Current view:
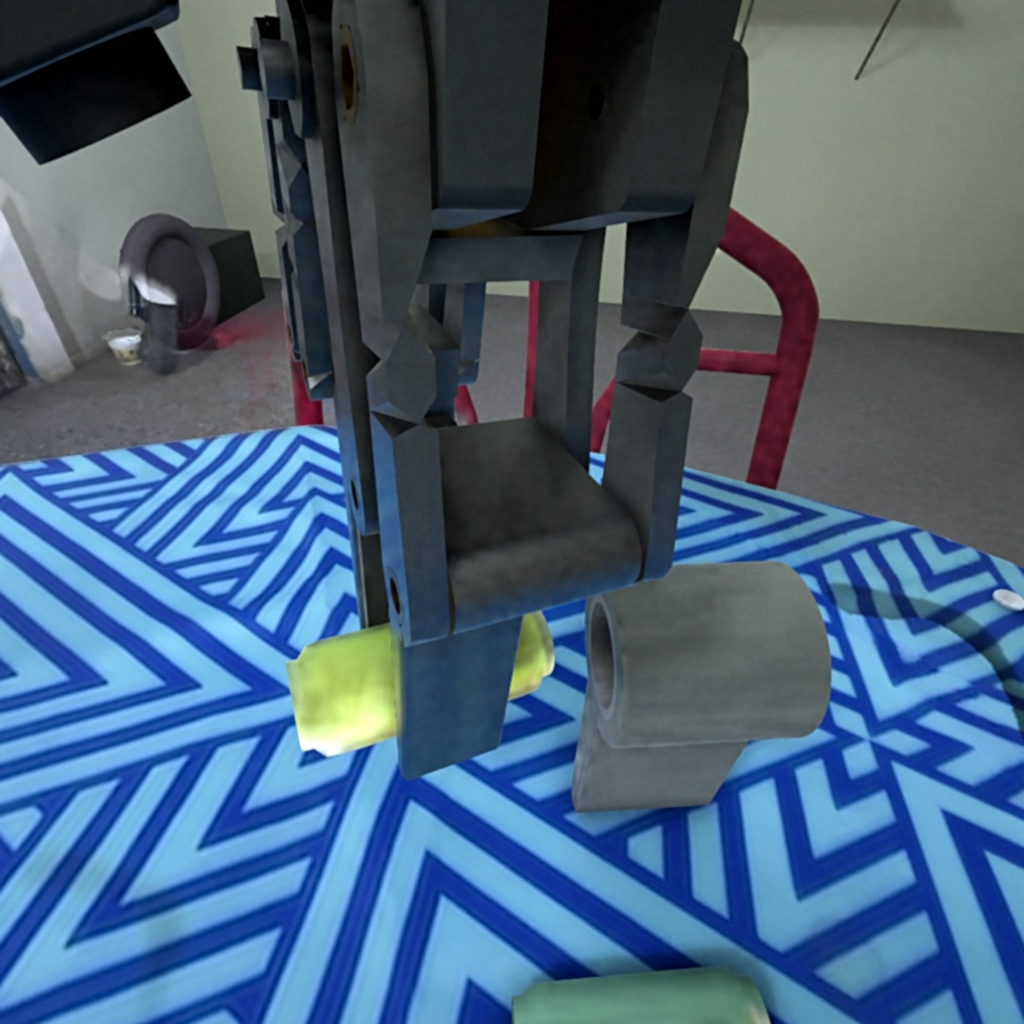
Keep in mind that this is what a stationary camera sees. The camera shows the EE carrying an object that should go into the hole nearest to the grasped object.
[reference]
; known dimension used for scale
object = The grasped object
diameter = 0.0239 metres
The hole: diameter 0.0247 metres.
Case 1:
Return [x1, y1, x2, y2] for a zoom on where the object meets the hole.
[200, 420, 680, 900]
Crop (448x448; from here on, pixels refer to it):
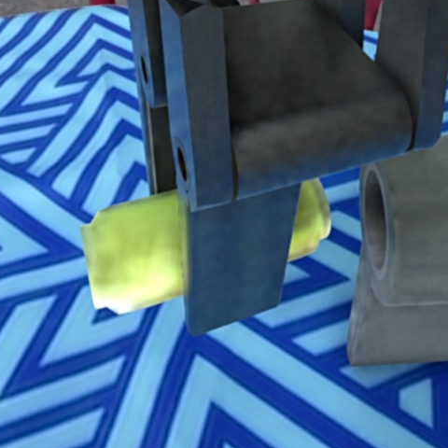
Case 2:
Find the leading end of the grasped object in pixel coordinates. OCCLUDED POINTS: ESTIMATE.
(314, 202)
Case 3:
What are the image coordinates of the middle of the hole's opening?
(374, 218)
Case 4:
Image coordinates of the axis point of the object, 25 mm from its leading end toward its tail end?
(222, 229)
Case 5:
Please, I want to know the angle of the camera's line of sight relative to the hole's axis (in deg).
78°
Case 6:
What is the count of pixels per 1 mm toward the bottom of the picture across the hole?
4.1
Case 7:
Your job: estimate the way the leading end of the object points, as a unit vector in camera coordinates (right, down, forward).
[0.91, -0.17, 0.38]
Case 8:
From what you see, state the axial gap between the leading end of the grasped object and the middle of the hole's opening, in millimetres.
14.8 mm
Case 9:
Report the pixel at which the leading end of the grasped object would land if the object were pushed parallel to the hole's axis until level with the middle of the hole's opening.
(370, 200)
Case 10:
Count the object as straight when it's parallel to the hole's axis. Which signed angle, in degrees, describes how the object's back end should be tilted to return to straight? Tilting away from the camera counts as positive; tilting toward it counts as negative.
+16°
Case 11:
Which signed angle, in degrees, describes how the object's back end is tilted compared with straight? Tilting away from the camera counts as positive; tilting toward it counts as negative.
-16°
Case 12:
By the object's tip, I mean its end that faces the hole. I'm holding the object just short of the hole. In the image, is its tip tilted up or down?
Up
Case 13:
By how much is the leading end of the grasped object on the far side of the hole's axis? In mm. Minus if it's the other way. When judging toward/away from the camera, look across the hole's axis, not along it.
+3.4
